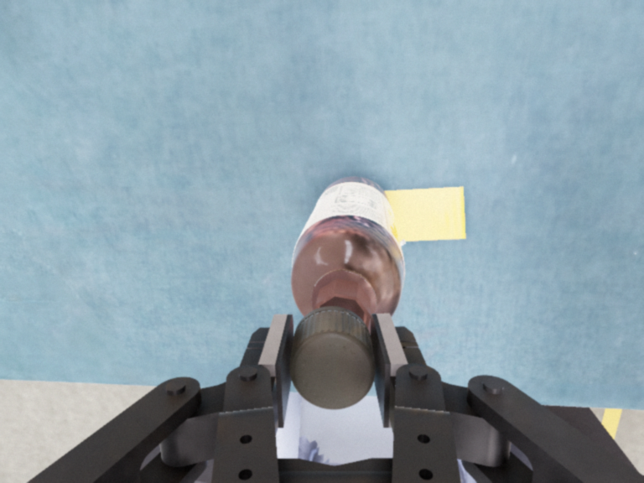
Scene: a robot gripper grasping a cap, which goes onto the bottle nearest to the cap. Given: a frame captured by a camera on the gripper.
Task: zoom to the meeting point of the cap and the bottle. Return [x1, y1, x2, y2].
[260, 280, 390, 410]
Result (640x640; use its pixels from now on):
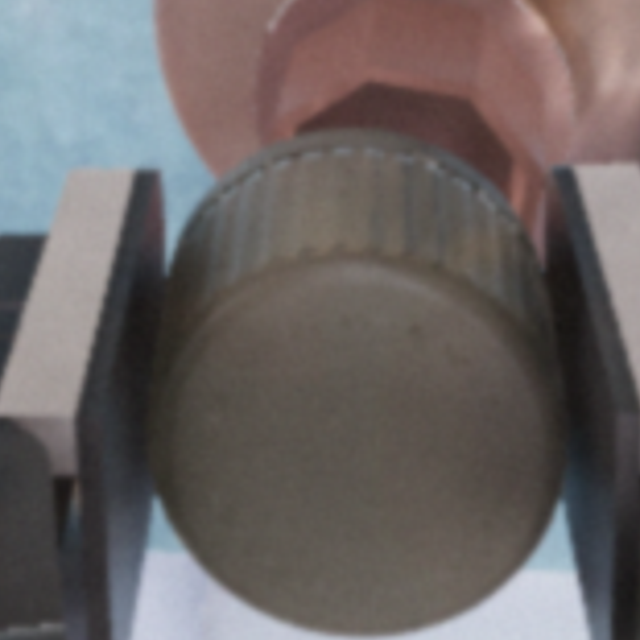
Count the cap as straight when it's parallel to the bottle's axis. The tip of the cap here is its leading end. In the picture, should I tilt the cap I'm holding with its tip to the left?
No
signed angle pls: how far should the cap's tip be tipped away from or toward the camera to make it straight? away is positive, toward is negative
-2°
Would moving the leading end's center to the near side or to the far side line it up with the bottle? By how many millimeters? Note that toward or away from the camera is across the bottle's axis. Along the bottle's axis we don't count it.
far side, 0.3 mm
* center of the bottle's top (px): [399, 197]
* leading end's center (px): [356, 312]
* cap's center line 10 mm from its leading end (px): [357, 382]
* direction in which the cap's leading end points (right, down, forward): [0.02, -0.26, 0.96]
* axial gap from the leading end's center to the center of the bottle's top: 19.7 mm
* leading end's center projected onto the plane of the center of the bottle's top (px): [373, 191]
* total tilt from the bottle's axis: 5°
